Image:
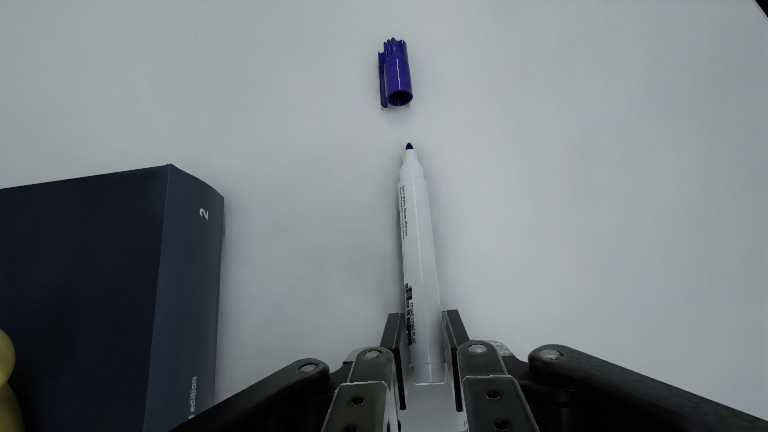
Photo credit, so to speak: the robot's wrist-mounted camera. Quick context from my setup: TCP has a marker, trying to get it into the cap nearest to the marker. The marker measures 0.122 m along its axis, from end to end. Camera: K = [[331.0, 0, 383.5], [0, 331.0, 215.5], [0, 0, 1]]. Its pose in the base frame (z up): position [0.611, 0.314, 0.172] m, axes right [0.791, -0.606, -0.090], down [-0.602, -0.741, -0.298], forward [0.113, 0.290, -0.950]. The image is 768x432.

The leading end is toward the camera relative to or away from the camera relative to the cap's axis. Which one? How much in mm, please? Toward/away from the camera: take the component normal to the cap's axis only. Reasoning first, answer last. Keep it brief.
Leading end at [408, 143], cap at [399, 98]
Gap along the axis ≈ 28.0 mm
Pushed straight in, it lands at [404, 101]
Its miss has a component of 3.6 px away from the camera
Scale that way ≈ 1.07 px/mm
Offset = 3.6 / 1.07 = 3.4 mm
=> away, 3.4 mm

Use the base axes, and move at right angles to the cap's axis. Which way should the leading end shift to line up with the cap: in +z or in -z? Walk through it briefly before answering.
Move right ≈ -2.7 mm, along [0.83, -0.55, 0.02]
Move away from the camera ≈ -3.3 mm, along [0.02, -0.01, -1.00]
z: -2.7 × 0.02 + -3.3 × -1.0 = 3.2 mm
=> +z

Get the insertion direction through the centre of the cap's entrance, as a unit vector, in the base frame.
[0.55, 0.83, 0.00]

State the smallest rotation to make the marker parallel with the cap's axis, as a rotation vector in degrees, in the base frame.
[10, -6, 1]

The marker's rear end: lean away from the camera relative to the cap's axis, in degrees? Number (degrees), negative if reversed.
-12

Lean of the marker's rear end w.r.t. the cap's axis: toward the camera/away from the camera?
toward

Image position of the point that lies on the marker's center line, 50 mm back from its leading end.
[415, 220]

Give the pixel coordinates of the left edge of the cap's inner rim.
[388, 99]

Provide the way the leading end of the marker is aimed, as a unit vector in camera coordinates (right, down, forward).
[-0.03, -0.87, 0.49]

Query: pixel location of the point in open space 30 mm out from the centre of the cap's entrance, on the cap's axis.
[404, 143]

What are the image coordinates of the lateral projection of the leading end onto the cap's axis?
[403, 140]
